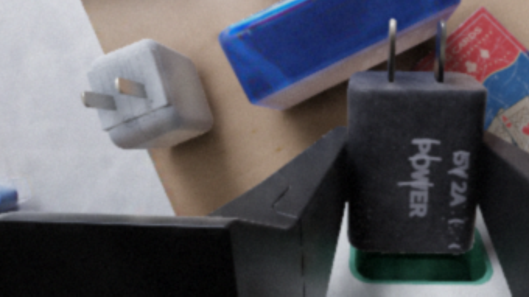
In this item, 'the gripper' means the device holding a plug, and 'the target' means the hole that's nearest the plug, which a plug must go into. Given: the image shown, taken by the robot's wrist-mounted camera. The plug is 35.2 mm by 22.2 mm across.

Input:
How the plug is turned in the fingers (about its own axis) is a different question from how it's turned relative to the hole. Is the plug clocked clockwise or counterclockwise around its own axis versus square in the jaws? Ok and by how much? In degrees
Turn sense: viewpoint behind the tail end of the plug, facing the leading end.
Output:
0.9 degrees counterclockwise
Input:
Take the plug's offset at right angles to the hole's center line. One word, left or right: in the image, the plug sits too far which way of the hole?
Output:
left
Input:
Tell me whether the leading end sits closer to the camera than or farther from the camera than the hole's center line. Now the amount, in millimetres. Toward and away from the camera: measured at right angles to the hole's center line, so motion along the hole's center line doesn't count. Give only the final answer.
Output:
1 mm farther
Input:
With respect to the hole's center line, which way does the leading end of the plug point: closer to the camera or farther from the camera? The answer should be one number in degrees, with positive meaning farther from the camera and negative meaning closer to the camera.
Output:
-5.5
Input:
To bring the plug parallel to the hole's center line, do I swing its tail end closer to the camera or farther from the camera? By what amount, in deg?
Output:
5.5 degrees closer
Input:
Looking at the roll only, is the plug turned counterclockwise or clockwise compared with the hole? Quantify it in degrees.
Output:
0.7 degrees counterclockwise
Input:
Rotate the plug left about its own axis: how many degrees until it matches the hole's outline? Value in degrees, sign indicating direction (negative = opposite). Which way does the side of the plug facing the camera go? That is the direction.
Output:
0.7
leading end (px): (407, 229)
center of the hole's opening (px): (417, 247)
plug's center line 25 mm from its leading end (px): (411, 151)
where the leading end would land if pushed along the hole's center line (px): (407, 243)
